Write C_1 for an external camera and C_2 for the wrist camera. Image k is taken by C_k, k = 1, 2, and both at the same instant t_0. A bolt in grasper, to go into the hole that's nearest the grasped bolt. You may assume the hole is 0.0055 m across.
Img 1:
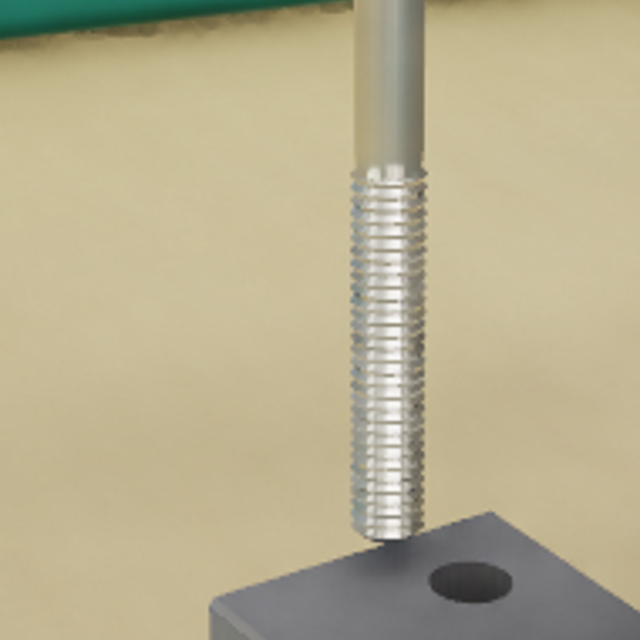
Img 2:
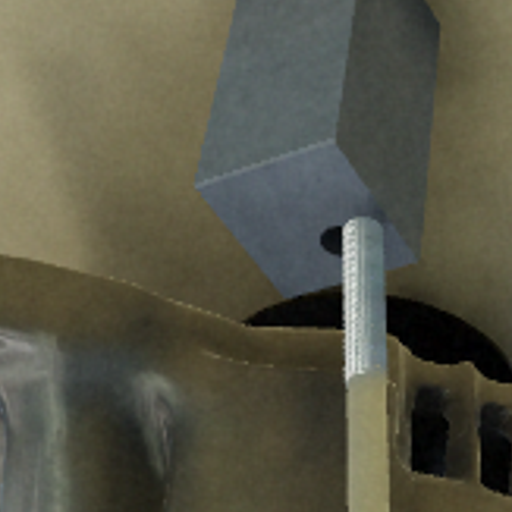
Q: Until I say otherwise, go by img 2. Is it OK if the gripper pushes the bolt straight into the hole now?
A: Not yet. Swing the bolt's rear end 6.0° left, pivoting on its leading end. Shift the bolt 2.3 mm left and 5.4 mm away from the camera. Then push it straight in.
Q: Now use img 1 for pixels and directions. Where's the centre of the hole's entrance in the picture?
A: [471, 582]
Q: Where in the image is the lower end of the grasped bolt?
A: [387, 534]
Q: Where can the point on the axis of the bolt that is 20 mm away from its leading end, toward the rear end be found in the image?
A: [388, 238]
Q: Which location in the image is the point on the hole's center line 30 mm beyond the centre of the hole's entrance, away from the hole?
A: [491, 143]
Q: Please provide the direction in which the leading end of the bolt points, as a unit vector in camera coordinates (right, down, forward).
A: [0.03, 0.91, 0.42]
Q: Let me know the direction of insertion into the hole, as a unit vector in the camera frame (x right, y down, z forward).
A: [0.02, 0.86, 0.51]
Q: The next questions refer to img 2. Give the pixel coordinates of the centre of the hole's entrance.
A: [341, 241]
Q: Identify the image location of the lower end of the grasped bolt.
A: [363, 227]
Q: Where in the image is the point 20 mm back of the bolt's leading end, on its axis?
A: [365, 354]
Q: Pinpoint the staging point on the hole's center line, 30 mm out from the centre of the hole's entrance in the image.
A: [315, 435]
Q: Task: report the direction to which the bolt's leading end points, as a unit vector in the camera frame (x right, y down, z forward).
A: [0.02, -0.80, 0.60]
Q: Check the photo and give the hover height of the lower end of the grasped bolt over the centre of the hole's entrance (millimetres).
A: 2.2
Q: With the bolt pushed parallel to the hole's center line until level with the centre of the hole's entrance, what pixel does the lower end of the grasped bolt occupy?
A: [364, 213]
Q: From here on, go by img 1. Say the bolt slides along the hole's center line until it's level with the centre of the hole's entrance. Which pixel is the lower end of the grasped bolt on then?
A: [386, 563]
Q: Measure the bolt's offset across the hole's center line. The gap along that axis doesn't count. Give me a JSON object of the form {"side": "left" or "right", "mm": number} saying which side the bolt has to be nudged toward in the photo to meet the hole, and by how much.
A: {"side": "right", "mm": 5.5}
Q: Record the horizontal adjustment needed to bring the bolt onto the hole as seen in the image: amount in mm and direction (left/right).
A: 5.5 mm right
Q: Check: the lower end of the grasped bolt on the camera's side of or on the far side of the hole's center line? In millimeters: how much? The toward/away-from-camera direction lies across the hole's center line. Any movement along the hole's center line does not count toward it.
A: 2.0 mm to the far side
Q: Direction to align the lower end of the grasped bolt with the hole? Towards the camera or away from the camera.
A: towards
